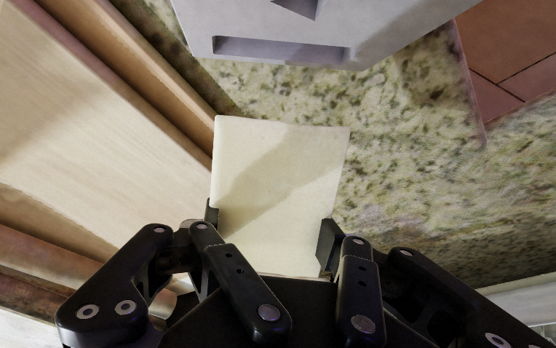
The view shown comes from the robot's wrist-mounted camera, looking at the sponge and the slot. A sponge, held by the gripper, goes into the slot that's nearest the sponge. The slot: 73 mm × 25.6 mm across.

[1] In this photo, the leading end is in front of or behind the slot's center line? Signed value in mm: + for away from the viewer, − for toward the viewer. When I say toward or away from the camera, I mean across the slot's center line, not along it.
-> -0.4
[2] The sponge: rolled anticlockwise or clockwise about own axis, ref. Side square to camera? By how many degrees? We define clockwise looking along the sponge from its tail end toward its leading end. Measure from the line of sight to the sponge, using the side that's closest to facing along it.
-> Clockwise, 10°
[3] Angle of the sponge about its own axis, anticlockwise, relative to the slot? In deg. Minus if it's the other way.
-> -1
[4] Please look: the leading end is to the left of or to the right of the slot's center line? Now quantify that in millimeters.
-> Right, 4.1 mm
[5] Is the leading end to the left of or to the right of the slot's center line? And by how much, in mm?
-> Right, 4.1 mm
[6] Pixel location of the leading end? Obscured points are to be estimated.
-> (279, 122)
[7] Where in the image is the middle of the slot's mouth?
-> (281, 51)
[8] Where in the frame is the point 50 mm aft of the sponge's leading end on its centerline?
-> (266, 210)
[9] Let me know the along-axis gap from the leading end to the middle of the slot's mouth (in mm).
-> 34.4 mm
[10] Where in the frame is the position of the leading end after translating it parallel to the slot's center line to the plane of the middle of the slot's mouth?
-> (289, 51)
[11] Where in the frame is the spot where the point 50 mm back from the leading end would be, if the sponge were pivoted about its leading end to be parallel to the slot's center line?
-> (266, 210)
